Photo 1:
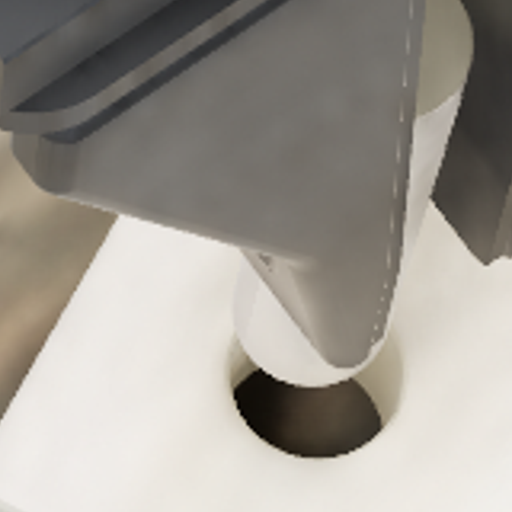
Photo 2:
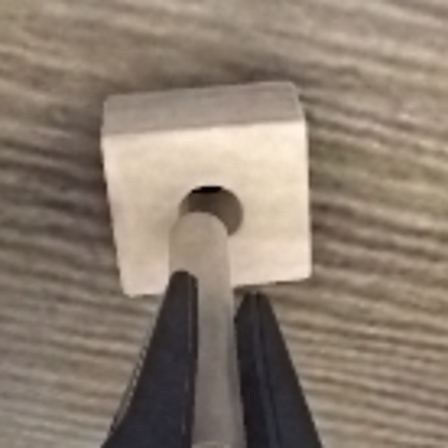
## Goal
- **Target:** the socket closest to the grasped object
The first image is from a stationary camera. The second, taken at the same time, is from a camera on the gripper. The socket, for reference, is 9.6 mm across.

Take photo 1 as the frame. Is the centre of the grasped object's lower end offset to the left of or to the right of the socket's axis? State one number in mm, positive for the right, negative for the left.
-1.1

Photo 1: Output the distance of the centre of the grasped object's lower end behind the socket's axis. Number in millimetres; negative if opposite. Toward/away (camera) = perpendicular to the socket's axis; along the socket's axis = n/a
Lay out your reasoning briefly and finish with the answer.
Photo 1: leading end at (310, 312), socket at (317, 371)
Photo 2: leading end at (198, 235), socket at (210, 215)
Let g be the gap along the axis, d the offset away from photo 1's camera, and s the offset to the right in photo 1
s ≈ -1.1 mm
In photo 1 it looks 3.1 mm out along the axis: 0.27 g + 0.96 d = 3.1
In photo 2 it looks 2.8 mm out along the axis: 0.52 g + 0.23 d - 0.82 s = 2.8
Solving: g = 2.5 mm, d = 2.5 mm
Answer: 2.5

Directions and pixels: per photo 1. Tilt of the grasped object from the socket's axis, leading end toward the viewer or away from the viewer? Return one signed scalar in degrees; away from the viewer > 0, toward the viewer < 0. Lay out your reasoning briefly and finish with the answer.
If it were straight, the grasped object would be seen about 16° from end-on
It's seen about 17° from end-on
Its rear end leans 17 - 16 = 1° away from the viewer, so its leading end points toward the viewer
Answer: -1

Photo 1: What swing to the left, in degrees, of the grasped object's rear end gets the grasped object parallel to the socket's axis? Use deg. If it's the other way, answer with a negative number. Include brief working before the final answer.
Leading end at (310, 312)
10 mm back along its center line: (323, 260)
If it were straight, that would be at (322, 262)
The difference has a component of 0.2 px to the right
At about 18.42 px/mm, that's 0.2 / 18.42 = 0.0 mm
Its rear end leans asin(0.0 / 10) = 0° that way
Answer: 0
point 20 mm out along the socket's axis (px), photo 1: (341, 271)
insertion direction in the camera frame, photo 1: [-0.07, 0.28, 0.96]
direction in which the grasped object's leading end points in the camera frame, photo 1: [-0.07, 0.30, 0.95]
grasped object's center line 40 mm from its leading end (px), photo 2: (206, 420)
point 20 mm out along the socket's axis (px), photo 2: (217, 293)
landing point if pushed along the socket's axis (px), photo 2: (197, 226)
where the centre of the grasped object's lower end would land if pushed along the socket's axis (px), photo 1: (307, 325)

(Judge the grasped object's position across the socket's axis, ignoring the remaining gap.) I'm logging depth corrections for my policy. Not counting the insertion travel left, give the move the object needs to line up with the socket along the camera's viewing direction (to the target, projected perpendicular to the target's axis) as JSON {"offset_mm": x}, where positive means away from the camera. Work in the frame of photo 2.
{"offset_mm": -1.8}

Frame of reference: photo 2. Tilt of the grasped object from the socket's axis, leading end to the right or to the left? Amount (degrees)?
right, 1°
